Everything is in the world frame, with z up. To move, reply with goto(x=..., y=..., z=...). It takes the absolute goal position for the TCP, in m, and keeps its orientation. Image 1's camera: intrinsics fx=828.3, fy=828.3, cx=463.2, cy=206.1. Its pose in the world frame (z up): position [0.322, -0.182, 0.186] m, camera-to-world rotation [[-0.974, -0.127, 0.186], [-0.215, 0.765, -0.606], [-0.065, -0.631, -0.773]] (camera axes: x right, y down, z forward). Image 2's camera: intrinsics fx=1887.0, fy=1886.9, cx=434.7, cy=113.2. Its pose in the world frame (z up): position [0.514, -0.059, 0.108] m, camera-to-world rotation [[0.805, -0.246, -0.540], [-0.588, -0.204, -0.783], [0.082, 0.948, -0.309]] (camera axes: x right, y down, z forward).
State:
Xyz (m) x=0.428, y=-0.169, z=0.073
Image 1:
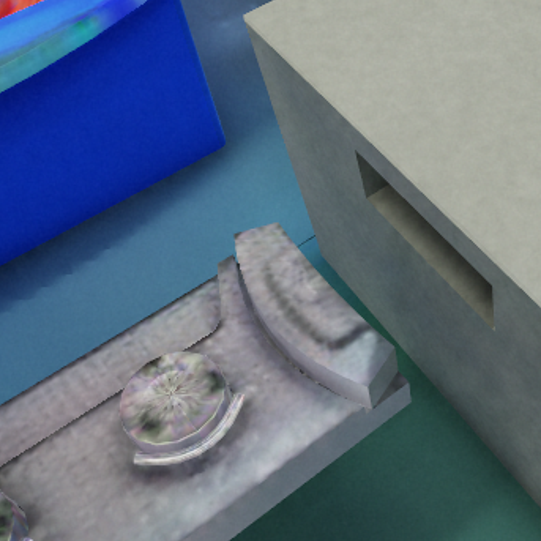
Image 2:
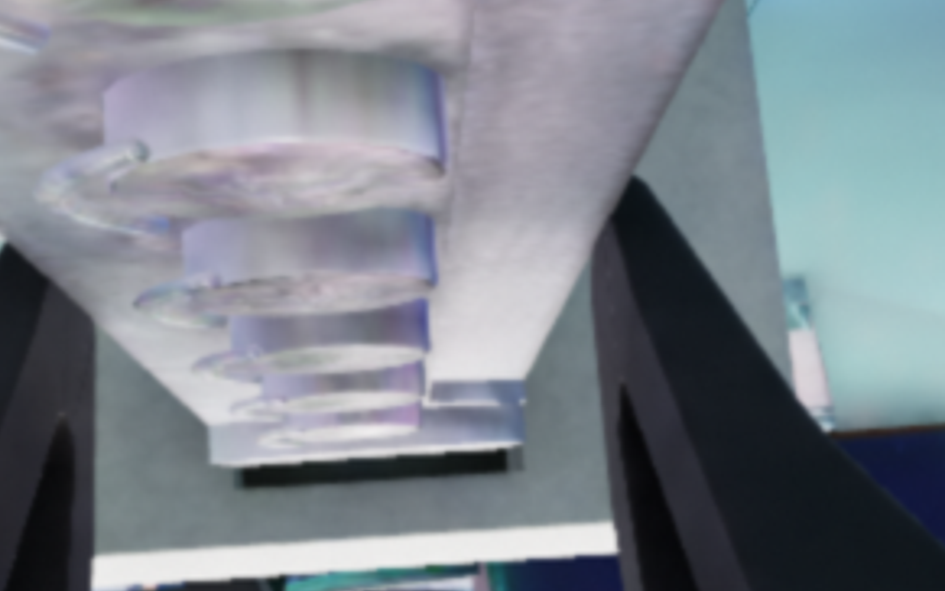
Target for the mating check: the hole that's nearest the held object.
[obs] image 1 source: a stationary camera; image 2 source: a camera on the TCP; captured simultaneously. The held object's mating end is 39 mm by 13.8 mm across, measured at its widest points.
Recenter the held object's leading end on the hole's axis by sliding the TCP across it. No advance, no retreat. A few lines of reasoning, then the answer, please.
Now at x=0.428, y=-0.169, z=0.073
Move by x=0.001, y=-0.001, z=0.000
x: 0.428 + 0.001 = 0.429
y: -0.169 - 0.001 = -0.170
z: 0.073 + 0.000 = 0.073
Final answer: goto(x=0.429, y=-0.170, z=0.073)
